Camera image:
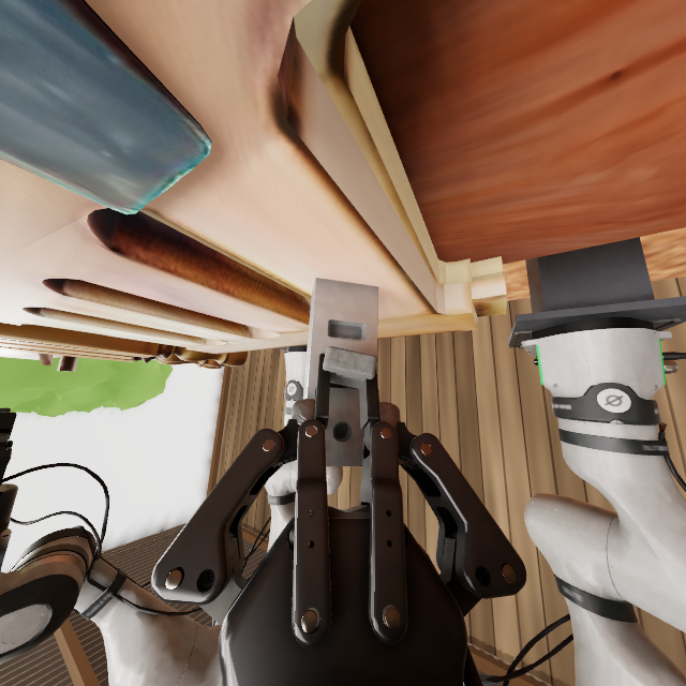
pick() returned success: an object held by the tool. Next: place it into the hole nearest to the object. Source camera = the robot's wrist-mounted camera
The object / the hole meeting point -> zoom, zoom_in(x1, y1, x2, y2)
zoom_in(290, 330, 400, 440)
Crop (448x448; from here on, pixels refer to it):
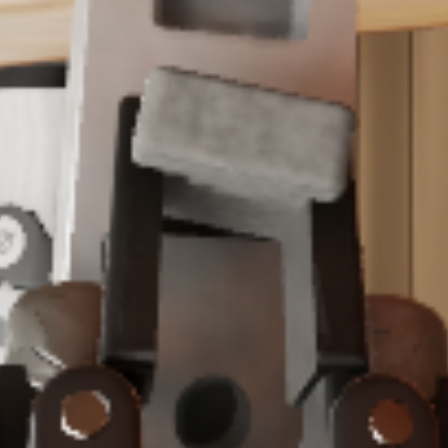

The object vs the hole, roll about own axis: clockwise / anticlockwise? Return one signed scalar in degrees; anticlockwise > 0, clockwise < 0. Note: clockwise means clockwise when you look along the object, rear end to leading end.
-10

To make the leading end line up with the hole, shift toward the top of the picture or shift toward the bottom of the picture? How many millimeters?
1 mm down

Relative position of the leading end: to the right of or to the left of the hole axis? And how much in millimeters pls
3 mm left

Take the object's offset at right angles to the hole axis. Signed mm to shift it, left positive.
-3 mm

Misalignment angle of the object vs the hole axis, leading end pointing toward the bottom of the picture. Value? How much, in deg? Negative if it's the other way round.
+8

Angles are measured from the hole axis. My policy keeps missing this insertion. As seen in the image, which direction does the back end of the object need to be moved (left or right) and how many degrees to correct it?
Right, 7 degrees
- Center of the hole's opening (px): [223, 199]
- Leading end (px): [217, 192]
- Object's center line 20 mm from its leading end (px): [230, 165]
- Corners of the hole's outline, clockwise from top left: [142, 154], [304, 166], [302, 242], [137, 233]
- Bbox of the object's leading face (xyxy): [130, 141, 302, 244]
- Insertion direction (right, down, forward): [-0.22, 0.19, 0.96]
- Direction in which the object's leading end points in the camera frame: [-0.09, 0.34, 0.94]
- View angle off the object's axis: 13°

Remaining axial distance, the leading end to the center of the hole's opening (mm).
Unclear when looking along the axis: probably 1 to 19 mm. A side view would help.
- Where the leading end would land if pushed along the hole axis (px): [208, 194]
